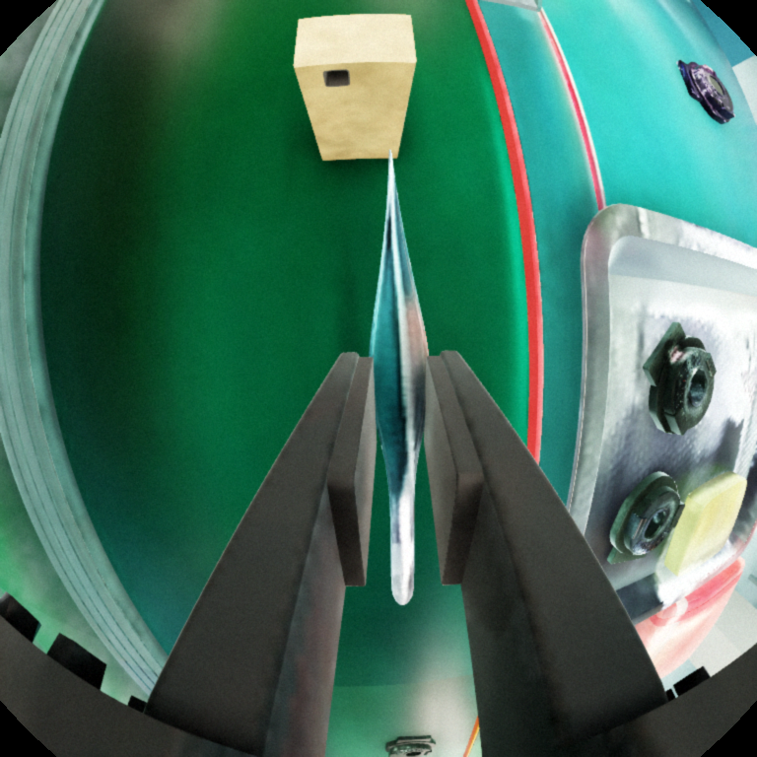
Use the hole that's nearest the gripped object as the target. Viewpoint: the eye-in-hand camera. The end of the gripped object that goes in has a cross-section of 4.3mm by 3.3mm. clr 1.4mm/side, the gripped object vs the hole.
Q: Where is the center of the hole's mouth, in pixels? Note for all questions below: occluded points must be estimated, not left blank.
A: [336, 78]
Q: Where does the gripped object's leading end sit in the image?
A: [390, 152]
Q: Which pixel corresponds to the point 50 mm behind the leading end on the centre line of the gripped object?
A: [399, 365]
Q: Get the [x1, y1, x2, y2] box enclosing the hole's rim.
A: [323, 69, 349, 86]
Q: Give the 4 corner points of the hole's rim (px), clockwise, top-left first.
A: [323, 71], [347, 69], [349, 85], [326, 86]
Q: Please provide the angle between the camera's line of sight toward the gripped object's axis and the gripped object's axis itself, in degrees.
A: 65°
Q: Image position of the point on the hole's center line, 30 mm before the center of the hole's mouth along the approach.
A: [336, 170]
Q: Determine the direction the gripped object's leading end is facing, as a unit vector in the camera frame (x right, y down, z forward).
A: [-0.04, -0.98, -0.21]
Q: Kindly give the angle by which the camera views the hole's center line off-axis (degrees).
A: 50°
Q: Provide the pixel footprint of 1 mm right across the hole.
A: 3.8
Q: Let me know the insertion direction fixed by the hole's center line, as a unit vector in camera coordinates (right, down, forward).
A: [-0.03, -0.98, -0.18]
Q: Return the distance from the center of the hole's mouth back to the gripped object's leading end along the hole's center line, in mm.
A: 27.1 mm
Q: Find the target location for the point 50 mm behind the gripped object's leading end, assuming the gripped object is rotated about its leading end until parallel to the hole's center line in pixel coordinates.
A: [397, 366]
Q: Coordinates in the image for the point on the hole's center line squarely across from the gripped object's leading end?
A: [336, 160]
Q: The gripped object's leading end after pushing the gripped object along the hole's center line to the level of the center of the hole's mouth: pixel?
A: [386, 68]
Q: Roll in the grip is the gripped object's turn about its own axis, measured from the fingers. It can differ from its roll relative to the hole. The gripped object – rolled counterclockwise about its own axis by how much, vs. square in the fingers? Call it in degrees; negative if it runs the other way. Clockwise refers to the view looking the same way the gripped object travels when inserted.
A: 5
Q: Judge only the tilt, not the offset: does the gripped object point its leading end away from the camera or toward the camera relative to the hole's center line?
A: toward
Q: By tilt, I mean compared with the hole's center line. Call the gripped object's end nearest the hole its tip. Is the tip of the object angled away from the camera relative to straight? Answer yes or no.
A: no
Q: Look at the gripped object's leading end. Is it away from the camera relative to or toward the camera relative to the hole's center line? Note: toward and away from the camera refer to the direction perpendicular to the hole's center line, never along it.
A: toward
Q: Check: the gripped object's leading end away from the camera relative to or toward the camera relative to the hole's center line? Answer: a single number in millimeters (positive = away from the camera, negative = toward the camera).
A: -3.8
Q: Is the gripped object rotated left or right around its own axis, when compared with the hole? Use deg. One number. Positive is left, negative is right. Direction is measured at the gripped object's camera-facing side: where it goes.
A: 10
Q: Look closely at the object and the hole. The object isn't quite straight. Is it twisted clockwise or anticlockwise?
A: anticlockwise
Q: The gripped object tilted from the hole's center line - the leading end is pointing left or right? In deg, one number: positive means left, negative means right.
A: 1
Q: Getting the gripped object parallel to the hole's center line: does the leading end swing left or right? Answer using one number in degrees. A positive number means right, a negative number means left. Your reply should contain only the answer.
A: 1
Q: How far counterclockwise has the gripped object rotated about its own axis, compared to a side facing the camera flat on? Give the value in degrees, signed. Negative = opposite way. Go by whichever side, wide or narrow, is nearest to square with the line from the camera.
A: 5
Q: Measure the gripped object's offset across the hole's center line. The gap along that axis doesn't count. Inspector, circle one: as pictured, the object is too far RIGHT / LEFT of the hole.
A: Right
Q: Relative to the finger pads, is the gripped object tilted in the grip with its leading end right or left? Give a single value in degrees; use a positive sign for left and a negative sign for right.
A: 1
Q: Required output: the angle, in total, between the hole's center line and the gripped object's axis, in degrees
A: 2°
